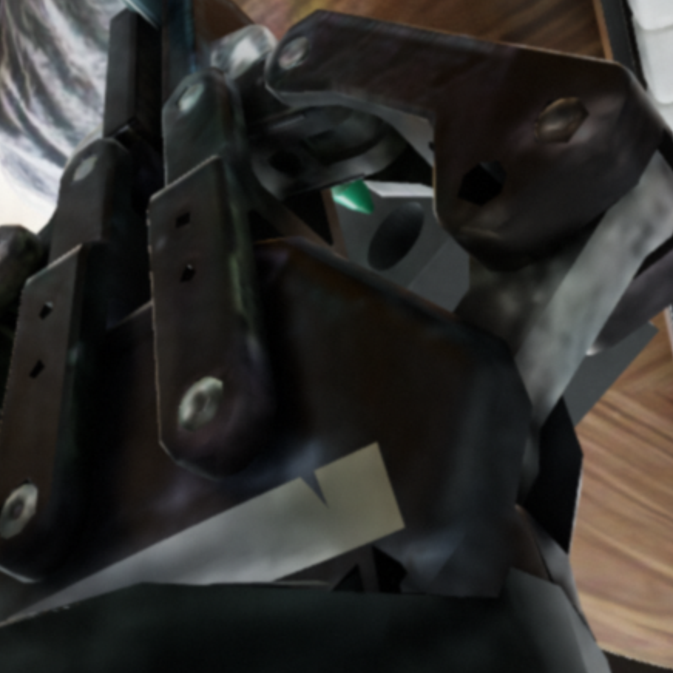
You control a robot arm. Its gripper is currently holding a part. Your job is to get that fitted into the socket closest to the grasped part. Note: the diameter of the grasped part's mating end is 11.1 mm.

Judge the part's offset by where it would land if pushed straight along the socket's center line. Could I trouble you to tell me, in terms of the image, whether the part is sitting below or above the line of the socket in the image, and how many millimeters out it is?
Above, 1 mm
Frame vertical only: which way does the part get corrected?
Toward the bottom
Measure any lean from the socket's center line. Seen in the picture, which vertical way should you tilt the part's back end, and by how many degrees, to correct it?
Down, 6°
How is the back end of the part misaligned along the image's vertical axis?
Tilted up
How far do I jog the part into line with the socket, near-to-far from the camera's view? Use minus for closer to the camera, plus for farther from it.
-10 mm
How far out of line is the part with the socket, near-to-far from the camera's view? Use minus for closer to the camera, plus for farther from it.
+10 mm
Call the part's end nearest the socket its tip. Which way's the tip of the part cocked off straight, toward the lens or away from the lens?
Away
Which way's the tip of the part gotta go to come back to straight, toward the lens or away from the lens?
Toward
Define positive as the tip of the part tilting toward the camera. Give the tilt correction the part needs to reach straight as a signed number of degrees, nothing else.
12
